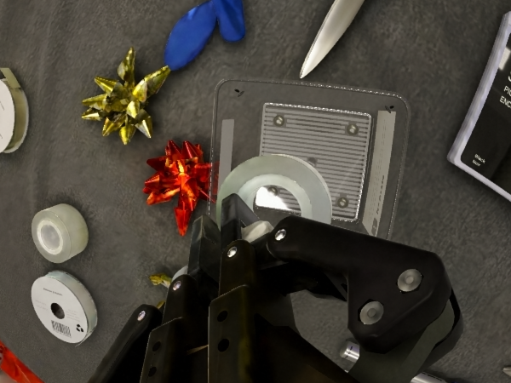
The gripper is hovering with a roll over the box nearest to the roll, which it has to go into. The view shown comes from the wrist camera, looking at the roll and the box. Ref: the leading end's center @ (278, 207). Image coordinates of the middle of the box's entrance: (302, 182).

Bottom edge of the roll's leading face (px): (274, 258)
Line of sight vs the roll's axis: 13 degrees
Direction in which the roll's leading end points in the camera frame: [0.37, -0.13, 0.92]
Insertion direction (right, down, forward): [0.36, -0.22, 0.91]
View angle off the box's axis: 12 degrees
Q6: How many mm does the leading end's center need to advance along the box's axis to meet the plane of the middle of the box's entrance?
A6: Can't tell exactly when looking along the axis: roughly 3 to 23 mm. A side view would settle it.
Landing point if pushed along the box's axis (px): (280, 204)
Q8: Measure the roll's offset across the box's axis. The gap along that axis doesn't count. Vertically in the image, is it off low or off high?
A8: Low
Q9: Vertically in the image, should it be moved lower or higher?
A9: Higher
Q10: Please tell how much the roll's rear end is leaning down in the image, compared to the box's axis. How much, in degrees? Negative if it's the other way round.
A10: -6
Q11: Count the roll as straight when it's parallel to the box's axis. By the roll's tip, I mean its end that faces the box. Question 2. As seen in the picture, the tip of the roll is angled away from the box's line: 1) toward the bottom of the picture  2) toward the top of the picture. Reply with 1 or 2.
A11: 1
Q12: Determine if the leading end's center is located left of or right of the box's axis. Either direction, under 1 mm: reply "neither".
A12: Left
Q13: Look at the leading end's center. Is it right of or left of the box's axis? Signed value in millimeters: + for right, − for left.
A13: -10
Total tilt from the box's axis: 6 degrees
